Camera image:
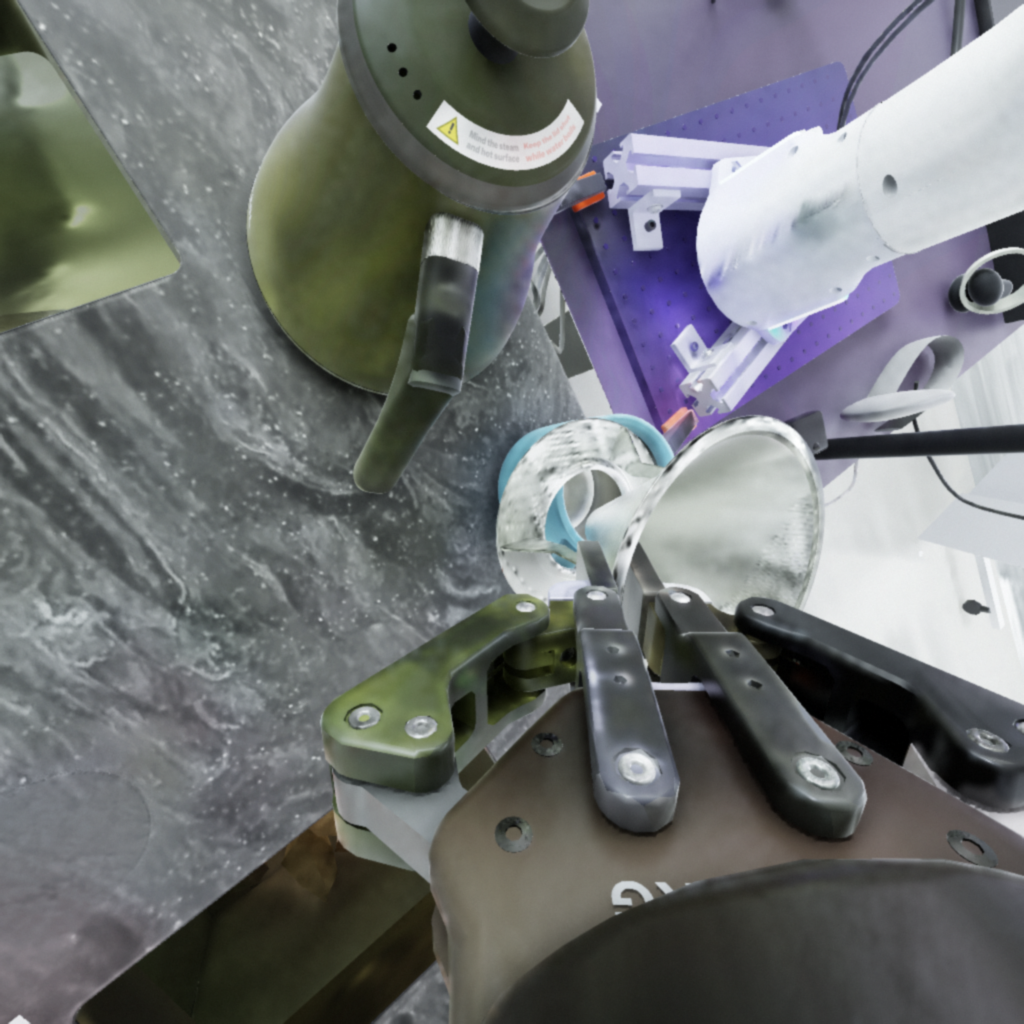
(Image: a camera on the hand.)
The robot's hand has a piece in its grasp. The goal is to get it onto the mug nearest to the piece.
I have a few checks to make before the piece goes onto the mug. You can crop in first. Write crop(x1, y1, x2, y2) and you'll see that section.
crop(330, 310, 780, 760)
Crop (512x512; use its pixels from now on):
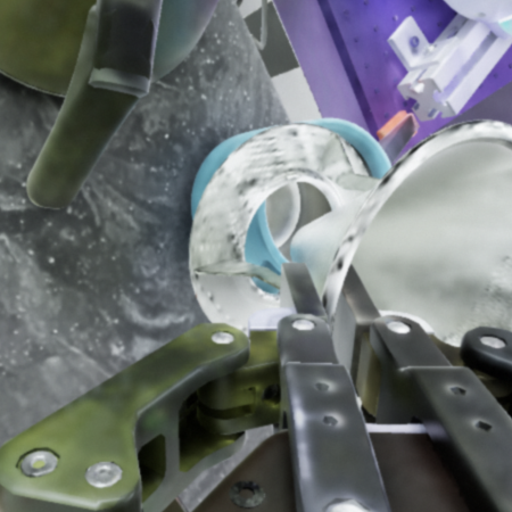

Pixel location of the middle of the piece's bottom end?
[289, 238]

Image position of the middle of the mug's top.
[333, 203]

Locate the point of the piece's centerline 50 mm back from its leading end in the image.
[377, 273]

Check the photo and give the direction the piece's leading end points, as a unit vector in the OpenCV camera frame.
[-0.50, -0.23, 0.84]

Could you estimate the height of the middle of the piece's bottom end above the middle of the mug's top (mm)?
16.2 mm

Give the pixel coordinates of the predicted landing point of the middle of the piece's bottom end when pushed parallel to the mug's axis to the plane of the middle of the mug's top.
[269, 236]

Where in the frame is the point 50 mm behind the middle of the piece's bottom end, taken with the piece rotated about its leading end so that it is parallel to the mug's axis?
[368, 246]

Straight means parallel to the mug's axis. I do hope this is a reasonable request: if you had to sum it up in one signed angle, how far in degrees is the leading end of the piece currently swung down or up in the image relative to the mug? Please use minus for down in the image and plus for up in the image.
+11°

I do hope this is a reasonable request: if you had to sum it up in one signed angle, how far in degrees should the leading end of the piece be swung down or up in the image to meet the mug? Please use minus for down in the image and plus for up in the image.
-11°

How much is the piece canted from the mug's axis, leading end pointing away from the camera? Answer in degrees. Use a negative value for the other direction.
-7

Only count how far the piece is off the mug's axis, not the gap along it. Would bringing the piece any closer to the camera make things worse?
Yes

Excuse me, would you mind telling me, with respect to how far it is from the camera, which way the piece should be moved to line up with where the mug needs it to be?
Farther from the camera
